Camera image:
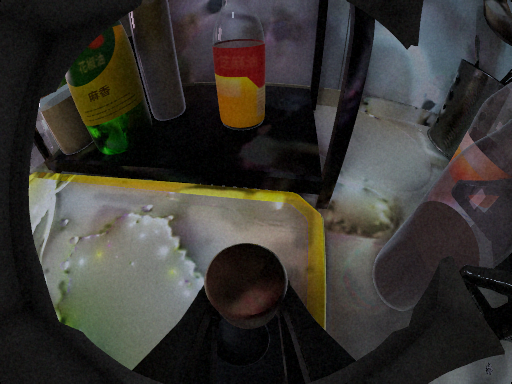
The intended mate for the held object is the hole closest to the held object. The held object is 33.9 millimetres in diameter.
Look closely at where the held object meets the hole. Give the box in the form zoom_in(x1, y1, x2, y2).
zoom_in(140, 194, 330, 384)
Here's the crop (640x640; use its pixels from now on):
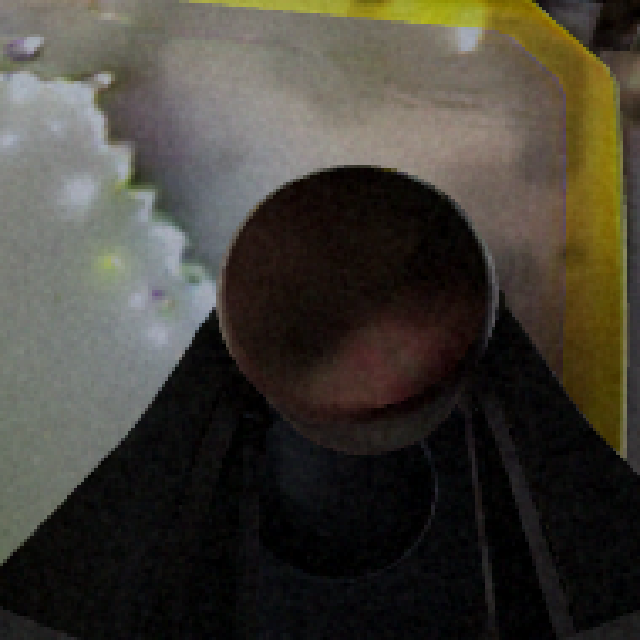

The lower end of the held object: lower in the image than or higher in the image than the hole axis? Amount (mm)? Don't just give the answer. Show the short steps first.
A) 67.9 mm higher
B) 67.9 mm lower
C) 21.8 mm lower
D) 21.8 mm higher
Leading end at [365, 355], hole at [331, 485]
Gap along the axis ≈ 7.4 mm
Pushed straight in, it lands at [367, 364]
Its miss has a component of 121.6 px toward the top of the picture
Scale that way ≈ 5.57 px/mm
Offset = 121.6 / 5.57 = 21.8 mm
Answer: D

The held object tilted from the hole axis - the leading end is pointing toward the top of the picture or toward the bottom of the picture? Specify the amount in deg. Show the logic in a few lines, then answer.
Leading end at [365, 355]
30 mm back along its center line: [357, 304]
If it were straight, that would be at [354, 304]
The difference has a component of 0.0 px toward the bottom of the picture
At about 7.29 px/mm, that's 0.0 / 7.29 = 0.0 mm
Its tail end leans asin(0.0 / 30) = 0° that way
Answer: 0°
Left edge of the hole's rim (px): [227, 479]
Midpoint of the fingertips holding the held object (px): [361, 320]
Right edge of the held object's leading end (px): [468, 354]
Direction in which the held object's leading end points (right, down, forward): [0.00, 0.66, 0.75]
